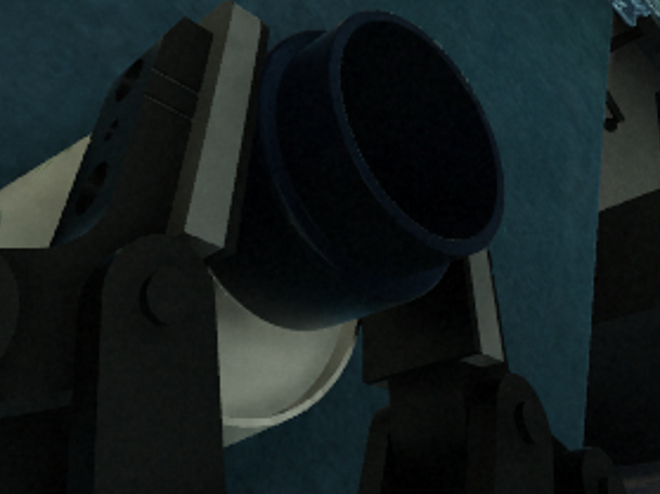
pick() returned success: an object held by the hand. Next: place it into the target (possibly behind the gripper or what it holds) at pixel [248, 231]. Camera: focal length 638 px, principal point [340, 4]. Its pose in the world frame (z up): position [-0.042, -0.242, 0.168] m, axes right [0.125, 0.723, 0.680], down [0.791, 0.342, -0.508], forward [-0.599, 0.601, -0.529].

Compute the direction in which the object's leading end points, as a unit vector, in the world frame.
[-0.02, 0.00, -1.00]

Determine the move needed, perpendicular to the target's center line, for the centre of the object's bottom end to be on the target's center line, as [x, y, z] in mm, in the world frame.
[4.7, -3.6, 0.0]

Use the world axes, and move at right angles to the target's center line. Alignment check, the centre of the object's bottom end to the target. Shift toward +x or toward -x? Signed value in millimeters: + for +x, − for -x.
4.7

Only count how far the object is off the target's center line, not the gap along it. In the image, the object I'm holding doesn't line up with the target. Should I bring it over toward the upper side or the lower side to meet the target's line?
lower

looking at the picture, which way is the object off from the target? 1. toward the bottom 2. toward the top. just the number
2

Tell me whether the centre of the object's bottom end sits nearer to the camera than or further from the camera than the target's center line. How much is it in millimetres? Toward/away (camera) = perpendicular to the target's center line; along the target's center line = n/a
Further, 5.4 mm

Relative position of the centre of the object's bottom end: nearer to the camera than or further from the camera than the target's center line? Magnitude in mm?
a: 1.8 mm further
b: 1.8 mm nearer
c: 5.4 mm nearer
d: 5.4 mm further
d
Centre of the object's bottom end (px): [283, 195]
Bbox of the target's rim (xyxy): [95, 86, 361, 418]
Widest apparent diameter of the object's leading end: 260 px
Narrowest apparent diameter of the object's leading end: 186 px
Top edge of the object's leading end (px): [231, 84]
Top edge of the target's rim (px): [182, 88]
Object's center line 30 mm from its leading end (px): [419, 124]
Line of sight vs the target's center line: 41°
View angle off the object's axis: 45°
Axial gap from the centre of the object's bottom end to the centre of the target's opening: 5.1 mm
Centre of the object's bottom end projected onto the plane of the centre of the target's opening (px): [264, 206]
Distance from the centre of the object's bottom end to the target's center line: 5.9 mm
